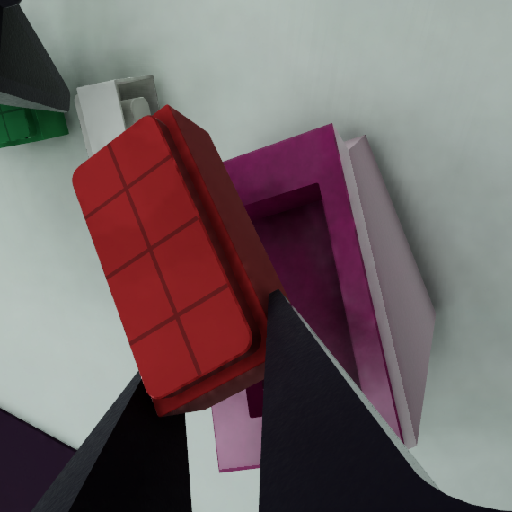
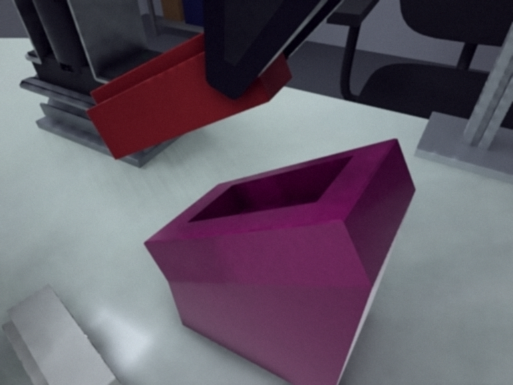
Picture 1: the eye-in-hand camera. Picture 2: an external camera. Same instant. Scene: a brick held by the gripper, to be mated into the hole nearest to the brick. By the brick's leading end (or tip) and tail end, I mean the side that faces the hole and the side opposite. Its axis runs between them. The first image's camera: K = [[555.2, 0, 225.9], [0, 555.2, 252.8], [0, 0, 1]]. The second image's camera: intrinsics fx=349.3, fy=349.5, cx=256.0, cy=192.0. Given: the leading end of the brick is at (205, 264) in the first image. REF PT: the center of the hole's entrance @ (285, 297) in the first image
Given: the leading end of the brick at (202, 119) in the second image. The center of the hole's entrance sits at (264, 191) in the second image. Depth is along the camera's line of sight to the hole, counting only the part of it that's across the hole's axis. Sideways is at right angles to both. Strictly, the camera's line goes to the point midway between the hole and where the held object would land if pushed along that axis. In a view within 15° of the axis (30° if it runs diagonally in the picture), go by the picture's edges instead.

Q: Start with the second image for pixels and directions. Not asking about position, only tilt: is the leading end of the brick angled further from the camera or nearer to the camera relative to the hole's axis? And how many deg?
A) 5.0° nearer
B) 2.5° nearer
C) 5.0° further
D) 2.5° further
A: C
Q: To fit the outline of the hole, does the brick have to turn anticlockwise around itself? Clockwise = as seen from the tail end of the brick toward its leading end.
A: No
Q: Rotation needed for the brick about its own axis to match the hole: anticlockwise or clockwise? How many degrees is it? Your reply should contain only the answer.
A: Clockwise, 15.0°
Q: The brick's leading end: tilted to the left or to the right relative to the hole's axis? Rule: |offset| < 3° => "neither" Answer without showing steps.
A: neither
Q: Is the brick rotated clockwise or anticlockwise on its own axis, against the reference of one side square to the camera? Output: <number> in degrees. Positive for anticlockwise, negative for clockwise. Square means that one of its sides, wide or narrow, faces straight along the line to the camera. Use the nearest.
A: -31.3
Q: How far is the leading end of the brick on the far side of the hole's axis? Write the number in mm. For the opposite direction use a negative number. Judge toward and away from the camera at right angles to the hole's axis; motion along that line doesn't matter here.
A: -3
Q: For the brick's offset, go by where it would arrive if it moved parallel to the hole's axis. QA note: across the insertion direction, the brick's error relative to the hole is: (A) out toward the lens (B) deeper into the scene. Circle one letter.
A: A
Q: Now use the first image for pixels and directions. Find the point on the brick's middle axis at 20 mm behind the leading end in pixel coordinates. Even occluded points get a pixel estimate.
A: (160, 252)
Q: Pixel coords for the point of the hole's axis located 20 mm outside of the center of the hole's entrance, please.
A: (259, 283)
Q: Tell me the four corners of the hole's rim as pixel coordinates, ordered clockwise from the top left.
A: (221, 212), (318, 182), (363, 400), (249, 418)
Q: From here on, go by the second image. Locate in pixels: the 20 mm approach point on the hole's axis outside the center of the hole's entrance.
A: (241, 146)
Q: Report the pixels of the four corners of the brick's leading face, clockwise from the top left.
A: (114, 160), (160, 130), (293, 77), (269, 101)
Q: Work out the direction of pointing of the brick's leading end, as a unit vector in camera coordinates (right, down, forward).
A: [0.40, 0.84, 0.36]
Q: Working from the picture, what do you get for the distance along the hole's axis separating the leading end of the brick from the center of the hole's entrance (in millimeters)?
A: 35 mm
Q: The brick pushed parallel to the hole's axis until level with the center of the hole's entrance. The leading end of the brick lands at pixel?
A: (246, 203)
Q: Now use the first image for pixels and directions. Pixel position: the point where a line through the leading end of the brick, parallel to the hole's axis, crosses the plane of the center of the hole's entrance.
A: (259, 291)
